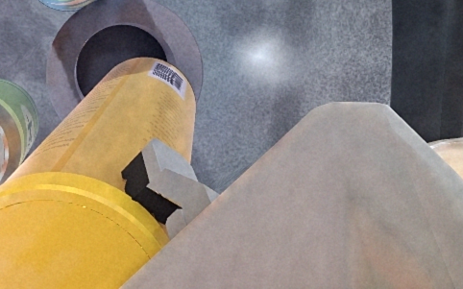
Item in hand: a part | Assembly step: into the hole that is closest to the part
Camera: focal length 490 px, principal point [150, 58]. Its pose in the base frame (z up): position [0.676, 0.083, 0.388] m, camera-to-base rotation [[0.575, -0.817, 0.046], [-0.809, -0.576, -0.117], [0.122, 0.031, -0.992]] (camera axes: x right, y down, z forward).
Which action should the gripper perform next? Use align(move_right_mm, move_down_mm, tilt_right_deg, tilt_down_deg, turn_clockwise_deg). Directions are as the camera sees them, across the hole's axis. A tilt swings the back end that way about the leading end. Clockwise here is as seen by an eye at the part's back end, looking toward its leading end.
align(-12.4, -20.8, 14, -9, 0)
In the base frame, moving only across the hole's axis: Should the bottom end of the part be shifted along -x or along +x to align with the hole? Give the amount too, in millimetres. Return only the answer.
+x, 9.7 mm
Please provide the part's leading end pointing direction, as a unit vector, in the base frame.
[0.26, -0.10, -0.96]
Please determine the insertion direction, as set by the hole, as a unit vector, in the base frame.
[0.00, 0.00, -1.00]
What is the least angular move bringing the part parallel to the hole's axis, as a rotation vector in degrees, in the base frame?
[6, 15, 0]
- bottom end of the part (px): [146, 105]
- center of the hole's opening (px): [126, 73]
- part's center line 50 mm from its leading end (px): [134, 129]
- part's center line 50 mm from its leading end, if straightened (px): [155, 116]
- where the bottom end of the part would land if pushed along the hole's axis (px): [144, 103]
